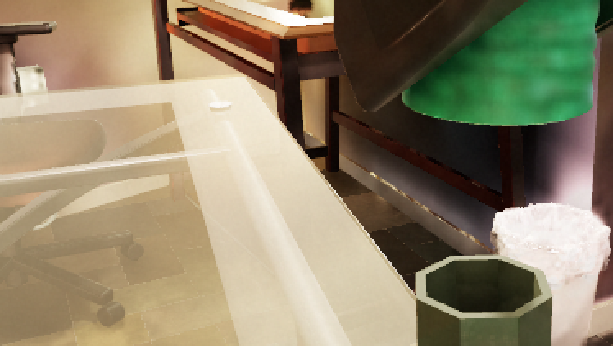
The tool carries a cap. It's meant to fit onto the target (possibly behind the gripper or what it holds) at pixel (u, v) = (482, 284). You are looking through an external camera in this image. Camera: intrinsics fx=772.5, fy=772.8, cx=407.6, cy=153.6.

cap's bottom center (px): (495, 101)
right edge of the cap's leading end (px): (591, 104)
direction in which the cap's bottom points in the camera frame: [-0.01, 0.95, 0.30]
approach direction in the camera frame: [0.02, 0.95, 0.31]
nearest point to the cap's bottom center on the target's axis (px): (484, 106)
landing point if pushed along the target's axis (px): (493, 275)

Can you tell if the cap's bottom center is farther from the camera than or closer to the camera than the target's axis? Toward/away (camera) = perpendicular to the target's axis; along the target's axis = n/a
farther

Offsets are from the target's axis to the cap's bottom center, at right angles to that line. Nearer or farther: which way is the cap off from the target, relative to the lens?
Farther

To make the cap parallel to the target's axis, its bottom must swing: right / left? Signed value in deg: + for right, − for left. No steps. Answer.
1

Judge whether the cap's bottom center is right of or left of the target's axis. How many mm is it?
2 mm right

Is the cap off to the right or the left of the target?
It's off to the right.
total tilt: 2 degrees
